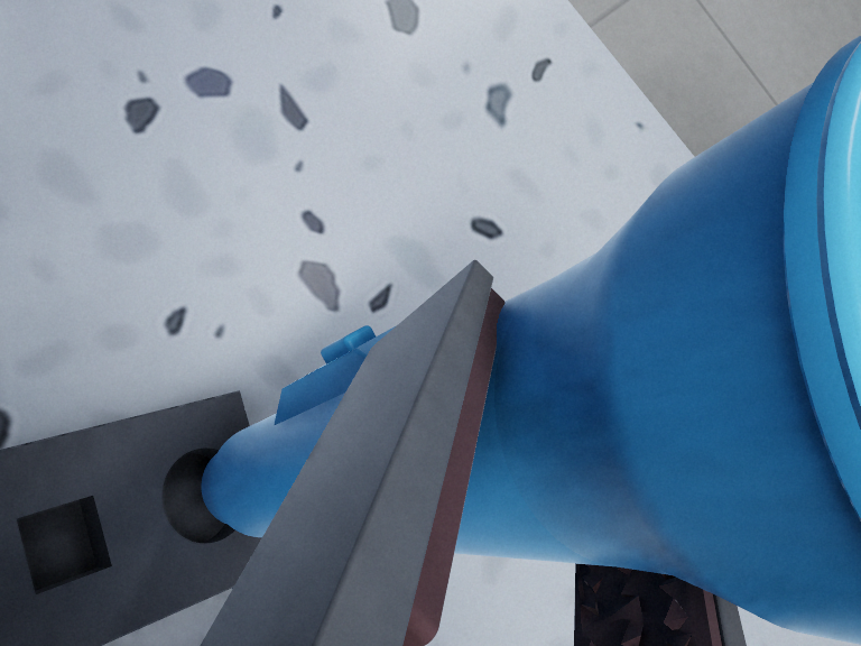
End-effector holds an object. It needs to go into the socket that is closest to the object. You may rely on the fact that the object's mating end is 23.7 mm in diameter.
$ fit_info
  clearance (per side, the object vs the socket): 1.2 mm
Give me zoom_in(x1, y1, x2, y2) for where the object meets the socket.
zoom_in(130, 346, 430, 646)
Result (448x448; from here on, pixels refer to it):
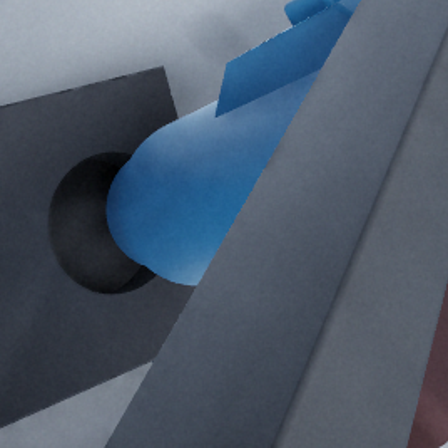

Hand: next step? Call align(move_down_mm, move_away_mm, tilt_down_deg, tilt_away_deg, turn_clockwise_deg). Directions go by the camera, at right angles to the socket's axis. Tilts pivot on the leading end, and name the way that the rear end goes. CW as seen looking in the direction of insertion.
align(0.6, -9.0, 0, 12, 0)
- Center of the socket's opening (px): (115, 221)
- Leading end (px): (164, 207)
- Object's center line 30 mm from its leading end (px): (215, 196)
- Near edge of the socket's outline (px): (48, 237)
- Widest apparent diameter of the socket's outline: 142 px
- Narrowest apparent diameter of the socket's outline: 129 px
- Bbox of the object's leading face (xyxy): [104, 147, 221, 269]
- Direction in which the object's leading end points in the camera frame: [-0.49, 0.23, 0.84]
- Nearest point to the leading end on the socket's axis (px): (122, 220)
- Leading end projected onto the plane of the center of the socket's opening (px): (157, 209)
